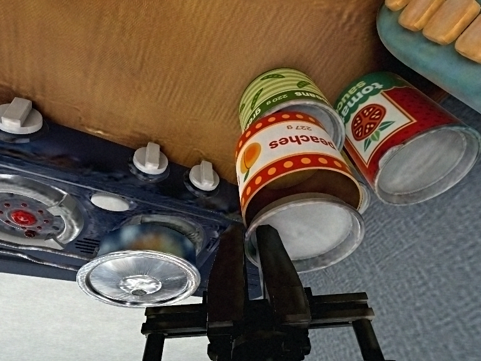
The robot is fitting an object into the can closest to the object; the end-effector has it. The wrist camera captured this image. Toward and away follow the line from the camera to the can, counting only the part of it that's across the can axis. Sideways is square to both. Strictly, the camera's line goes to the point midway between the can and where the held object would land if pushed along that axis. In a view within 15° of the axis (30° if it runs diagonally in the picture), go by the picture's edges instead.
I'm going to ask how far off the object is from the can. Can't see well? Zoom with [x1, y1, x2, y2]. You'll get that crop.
[180, 110, 420, 350]
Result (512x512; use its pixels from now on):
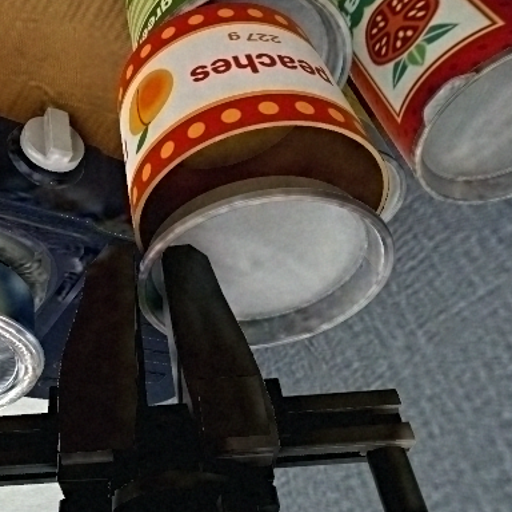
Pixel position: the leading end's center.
[255, 254]
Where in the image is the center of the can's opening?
[260, 216]
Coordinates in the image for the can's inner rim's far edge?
[280, 280]
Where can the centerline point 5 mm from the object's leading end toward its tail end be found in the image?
[260, 270]
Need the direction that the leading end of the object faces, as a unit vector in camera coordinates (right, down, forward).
[-0.06, -0.67, 0.74]
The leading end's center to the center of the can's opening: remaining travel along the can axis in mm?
2.2 mm
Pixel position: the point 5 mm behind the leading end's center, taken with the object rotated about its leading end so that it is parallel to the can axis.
[260, 270]
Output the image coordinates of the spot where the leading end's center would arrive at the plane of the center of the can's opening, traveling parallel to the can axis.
[253, 248]
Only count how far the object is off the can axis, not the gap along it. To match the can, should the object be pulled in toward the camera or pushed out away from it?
Pulled in
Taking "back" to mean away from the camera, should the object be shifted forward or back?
forward
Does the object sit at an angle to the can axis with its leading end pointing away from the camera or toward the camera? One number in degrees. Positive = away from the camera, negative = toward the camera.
1.8
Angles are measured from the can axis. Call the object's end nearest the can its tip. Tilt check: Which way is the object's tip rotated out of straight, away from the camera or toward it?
The tip is rotated 1.8° away from the camera.
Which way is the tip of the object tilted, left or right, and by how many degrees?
Right, 1.5 degrees
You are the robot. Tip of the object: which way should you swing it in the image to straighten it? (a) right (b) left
b
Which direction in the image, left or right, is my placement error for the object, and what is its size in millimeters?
Left, 4.1 mm
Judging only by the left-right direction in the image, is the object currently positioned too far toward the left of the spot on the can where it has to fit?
Yes
